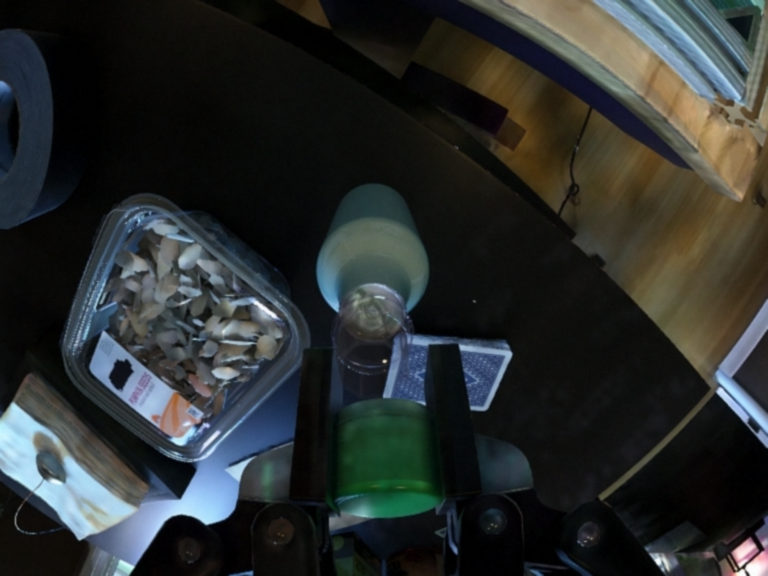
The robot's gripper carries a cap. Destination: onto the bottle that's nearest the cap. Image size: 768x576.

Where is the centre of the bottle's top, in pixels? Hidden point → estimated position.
(372,371)
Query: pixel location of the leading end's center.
(384,424)
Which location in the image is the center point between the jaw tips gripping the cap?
(382,365)
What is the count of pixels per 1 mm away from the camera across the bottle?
3.0
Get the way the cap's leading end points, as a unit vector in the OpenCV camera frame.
[-0.03, -0.66, 0.75]
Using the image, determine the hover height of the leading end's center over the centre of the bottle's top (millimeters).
15
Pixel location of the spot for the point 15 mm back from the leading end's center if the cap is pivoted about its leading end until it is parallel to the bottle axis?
(386,473)
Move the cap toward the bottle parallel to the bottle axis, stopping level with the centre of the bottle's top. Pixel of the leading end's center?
(382,386)
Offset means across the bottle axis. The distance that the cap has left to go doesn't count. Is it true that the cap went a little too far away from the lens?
Yes
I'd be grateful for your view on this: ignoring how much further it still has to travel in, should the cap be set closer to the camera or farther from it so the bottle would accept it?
closer
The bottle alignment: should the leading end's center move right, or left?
left
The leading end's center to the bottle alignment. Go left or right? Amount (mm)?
3 mm left
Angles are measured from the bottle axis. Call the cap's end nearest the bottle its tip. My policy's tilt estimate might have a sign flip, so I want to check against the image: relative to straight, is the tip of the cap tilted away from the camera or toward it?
The tip is tilted toward the camera.
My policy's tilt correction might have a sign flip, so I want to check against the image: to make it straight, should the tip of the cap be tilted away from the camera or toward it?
The tip should be tilted away from the camera.
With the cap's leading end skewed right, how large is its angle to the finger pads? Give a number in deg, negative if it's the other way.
0
